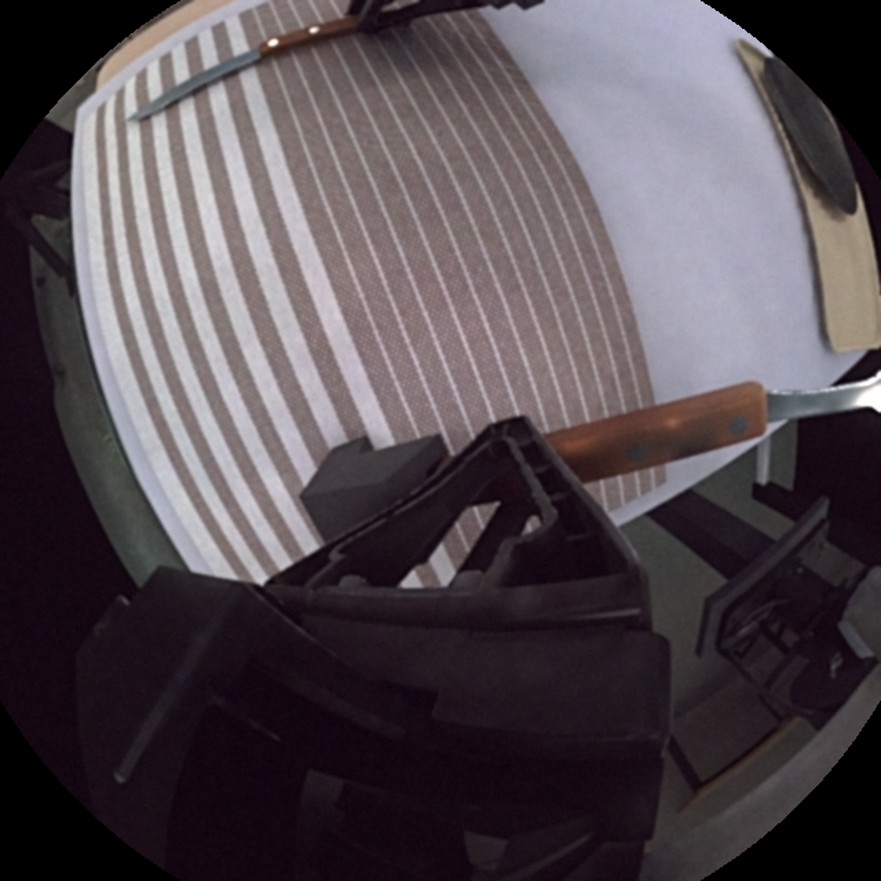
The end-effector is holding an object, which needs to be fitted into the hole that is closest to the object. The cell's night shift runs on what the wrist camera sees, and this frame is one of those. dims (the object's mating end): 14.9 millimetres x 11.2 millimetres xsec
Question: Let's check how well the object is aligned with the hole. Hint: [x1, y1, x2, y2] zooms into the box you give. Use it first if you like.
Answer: [390, 350, 620, 580]
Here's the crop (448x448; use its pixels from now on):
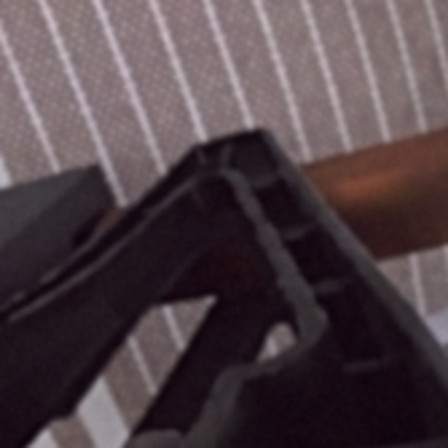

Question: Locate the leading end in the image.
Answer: [112, 261]

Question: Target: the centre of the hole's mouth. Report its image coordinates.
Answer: [105, 263]

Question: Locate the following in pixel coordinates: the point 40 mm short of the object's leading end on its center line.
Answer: [348, 213]

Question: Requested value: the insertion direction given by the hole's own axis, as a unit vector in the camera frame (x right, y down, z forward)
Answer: [-0.81, 0.20, 0.54]

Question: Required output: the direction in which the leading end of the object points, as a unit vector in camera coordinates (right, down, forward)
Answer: [-0.81, 0.22, 0.54]

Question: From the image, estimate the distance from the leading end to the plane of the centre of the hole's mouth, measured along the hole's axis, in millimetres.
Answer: 2.6 mm

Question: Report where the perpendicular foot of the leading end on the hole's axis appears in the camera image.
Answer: [118, 261]

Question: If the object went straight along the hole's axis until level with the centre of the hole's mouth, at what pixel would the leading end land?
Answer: [99, 263]

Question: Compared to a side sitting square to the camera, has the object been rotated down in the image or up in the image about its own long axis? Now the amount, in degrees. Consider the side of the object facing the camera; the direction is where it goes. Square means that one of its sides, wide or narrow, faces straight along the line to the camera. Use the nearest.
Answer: down, 35 degrees

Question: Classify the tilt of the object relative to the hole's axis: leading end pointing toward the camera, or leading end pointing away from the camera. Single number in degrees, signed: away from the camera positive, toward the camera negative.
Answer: 0

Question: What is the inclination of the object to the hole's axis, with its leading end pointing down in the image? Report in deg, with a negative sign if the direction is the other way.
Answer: +1

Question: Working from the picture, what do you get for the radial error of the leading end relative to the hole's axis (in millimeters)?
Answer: 1.7 mm
